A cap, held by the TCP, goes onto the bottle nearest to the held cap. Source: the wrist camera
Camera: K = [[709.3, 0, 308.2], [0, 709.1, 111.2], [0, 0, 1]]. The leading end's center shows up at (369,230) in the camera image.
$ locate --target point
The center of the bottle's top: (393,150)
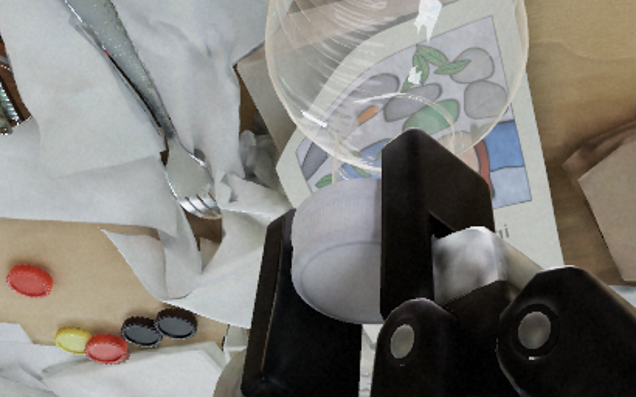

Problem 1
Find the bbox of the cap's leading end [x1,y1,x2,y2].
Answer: [292, 177, 447, 276]
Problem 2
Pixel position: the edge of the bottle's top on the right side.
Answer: (463,152)
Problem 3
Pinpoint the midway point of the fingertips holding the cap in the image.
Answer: (370,199)
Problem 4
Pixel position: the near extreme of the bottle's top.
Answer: (395,97)
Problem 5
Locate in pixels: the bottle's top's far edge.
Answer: (391,197)
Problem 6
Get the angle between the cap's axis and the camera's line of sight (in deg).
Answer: 51°
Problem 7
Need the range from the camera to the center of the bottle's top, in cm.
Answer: 14.4 cm
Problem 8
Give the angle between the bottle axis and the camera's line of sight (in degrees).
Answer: 44°
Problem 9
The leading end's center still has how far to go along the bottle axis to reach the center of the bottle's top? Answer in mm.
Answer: 18.7 mm
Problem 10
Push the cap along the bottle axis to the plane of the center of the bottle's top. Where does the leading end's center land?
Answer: (372,159)
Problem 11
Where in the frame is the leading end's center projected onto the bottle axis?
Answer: (393,221)
